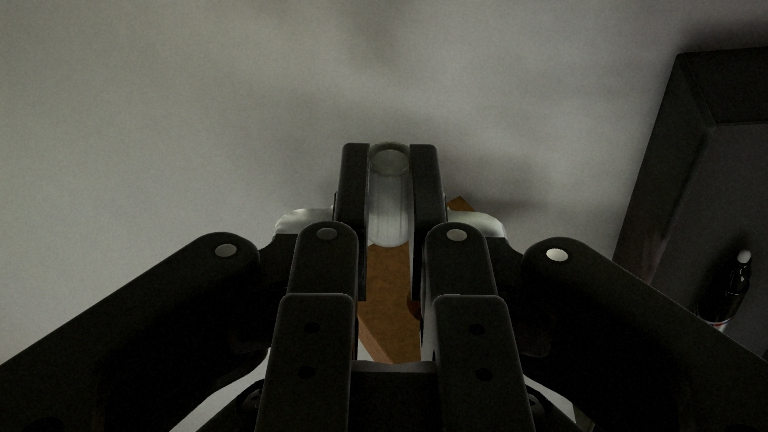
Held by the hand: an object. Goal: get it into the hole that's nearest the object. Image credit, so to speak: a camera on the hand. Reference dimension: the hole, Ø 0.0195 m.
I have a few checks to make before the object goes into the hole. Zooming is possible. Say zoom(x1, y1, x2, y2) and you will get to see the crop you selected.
zoom(290, 70, 620, 400)
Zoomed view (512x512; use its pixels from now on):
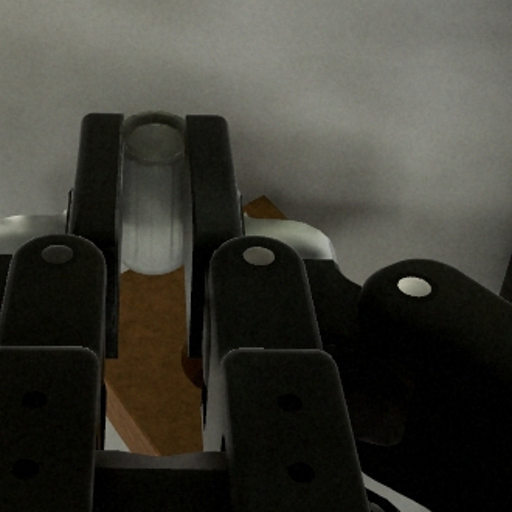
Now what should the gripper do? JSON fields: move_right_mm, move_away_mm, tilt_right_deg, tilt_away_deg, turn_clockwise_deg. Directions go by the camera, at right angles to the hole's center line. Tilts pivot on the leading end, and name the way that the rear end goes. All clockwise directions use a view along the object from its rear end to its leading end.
{"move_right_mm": 11.5, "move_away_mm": 3.5, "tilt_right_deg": -7, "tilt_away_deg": 0, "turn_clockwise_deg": 0}
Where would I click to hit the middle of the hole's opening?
[225, 356]
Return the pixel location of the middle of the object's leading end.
[153, 245]
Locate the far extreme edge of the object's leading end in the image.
[150, 216]
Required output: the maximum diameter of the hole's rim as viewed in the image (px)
89 px
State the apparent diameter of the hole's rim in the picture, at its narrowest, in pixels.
75 px
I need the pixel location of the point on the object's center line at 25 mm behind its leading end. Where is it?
[154, 149]
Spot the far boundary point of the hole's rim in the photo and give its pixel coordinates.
[219, 319]
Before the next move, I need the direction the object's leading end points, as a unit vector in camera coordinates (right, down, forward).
[-0.01, 0.65, 0.76]
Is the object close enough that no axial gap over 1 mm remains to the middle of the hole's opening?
no
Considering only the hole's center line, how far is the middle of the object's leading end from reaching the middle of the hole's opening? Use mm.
45.7 mm
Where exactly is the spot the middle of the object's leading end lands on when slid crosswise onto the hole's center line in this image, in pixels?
[213, 223]
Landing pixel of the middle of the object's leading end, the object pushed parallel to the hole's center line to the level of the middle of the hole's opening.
[174, 376]
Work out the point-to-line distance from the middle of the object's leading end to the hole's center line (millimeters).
12.0 mm
